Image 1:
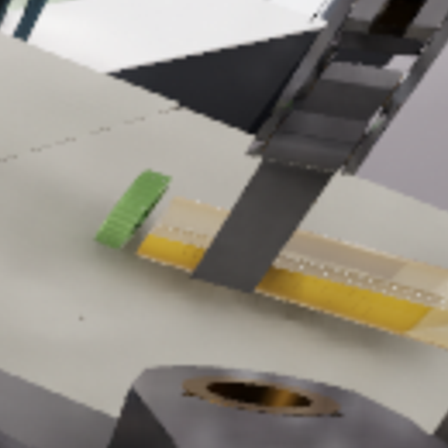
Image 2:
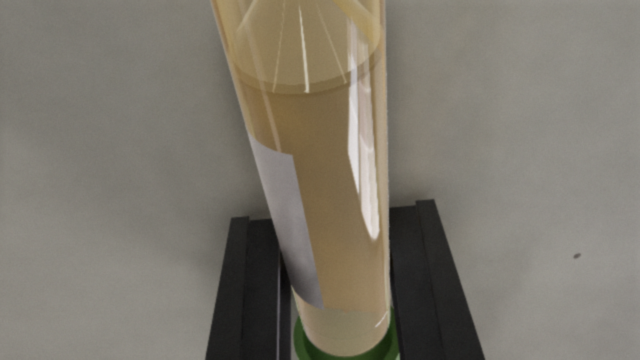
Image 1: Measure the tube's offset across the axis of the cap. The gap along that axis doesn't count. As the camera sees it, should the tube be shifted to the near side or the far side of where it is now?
the near side
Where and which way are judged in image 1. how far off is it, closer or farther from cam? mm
farther, 1 mm
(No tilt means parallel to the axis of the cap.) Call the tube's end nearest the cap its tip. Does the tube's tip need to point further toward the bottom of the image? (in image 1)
No
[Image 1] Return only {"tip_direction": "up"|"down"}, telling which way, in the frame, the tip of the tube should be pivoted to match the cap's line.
{"tip_direction": "up"}
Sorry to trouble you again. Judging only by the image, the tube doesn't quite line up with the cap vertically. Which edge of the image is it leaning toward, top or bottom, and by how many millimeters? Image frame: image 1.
Bottom, 3 mm
